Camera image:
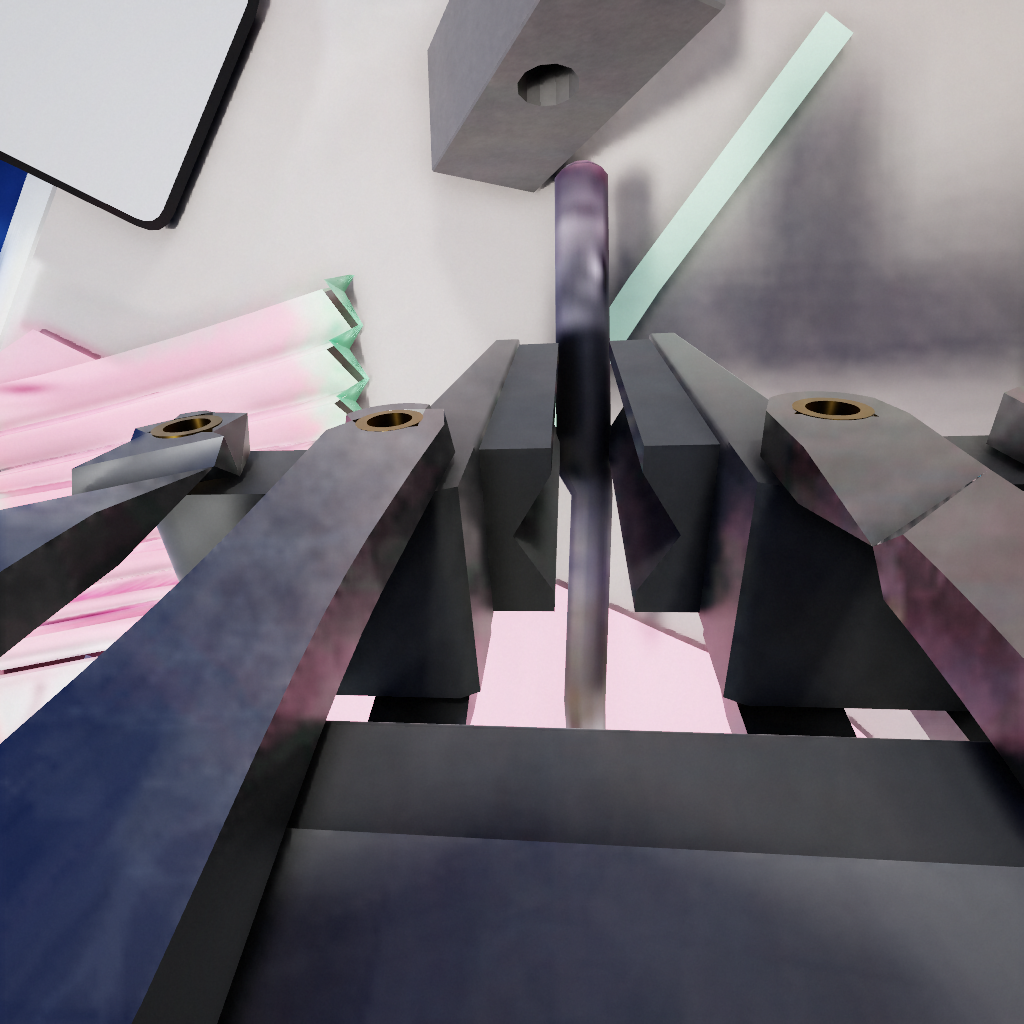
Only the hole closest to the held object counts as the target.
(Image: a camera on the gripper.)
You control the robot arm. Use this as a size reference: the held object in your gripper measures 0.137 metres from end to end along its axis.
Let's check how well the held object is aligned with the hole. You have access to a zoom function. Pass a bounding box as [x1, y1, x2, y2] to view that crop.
[360, 0, 790, 430]
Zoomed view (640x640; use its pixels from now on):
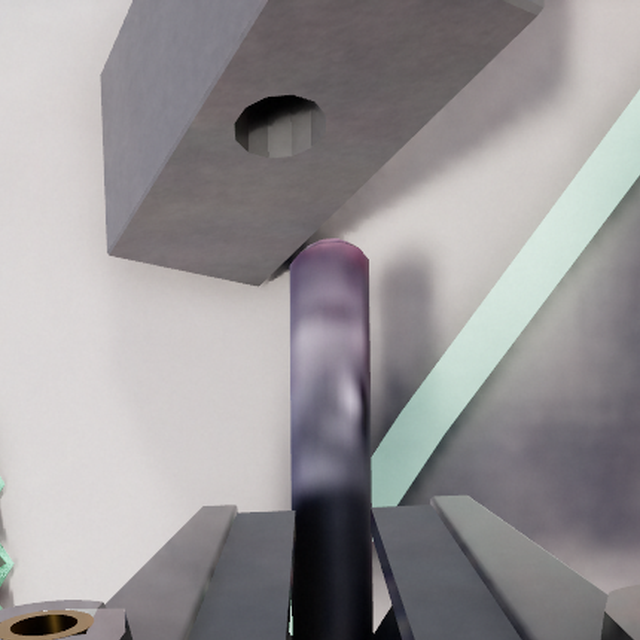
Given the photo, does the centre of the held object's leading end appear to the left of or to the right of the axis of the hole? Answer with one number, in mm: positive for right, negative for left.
6.4
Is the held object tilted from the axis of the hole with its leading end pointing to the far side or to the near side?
far side
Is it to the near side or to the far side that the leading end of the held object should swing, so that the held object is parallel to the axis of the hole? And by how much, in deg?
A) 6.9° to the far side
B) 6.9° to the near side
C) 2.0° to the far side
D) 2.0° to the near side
B
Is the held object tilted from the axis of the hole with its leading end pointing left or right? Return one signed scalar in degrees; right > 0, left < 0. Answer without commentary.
1.1
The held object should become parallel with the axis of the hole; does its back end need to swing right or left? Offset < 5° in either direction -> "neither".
neither
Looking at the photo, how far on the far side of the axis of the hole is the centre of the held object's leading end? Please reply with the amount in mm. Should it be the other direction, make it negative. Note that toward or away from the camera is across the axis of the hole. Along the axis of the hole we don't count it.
-0.5
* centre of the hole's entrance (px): [280, 128]
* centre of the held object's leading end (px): [329, 256]
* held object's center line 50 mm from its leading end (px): [329, 616]
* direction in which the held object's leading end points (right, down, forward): [0.00, -1.00, 0.04]
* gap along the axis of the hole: 17.6 mm
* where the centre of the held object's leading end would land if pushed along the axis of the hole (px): [327, 120]
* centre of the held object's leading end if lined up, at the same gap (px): [282, 262]
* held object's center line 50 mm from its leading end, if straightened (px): [335, 622]
